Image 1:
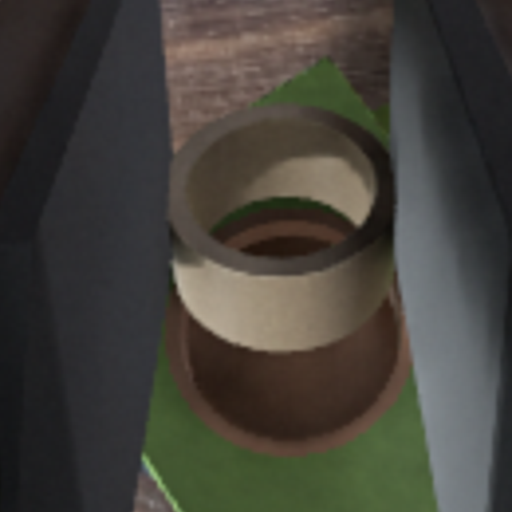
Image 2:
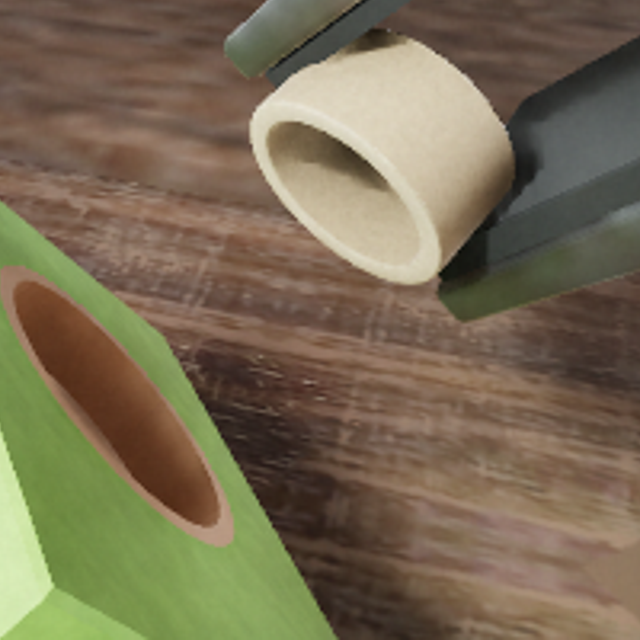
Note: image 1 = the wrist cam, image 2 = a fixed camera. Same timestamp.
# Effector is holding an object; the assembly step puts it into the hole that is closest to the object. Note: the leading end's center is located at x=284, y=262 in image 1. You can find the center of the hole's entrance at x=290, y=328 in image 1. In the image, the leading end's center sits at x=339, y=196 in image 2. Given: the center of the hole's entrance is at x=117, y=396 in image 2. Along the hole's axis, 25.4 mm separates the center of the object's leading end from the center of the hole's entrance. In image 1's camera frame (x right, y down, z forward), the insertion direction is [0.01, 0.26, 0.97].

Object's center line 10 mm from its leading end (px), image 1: x=281, y=190
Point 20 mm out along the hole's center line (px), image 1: x=284, y=291
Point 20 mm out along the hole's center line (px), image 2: x=292, y=239
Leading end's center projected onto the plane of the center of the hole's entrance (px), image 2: x=120, y=393
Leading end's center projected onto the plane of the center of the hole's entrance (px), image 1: x=292, y=314
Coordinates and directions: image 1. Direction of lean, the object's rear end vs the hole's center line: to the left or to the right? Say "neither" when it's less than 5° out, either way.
neither
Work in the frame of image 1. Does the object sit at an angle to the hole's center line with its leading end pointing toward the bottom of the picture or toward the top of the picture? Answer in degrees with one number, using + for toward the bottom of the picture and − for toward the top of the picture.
25
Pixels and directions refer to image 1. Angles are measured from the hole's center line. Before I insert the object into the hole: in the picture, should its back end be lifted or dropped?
Dropped
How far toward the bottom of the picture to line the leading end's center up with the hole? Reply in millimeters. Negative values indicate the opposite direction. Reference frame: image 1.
2
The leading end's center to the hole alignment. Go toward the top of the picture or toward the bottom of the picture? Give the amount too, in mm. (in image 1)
2 mm down
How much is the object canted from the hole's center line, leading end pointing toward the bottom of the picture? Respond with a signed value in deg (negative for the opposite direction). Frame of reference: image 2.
4
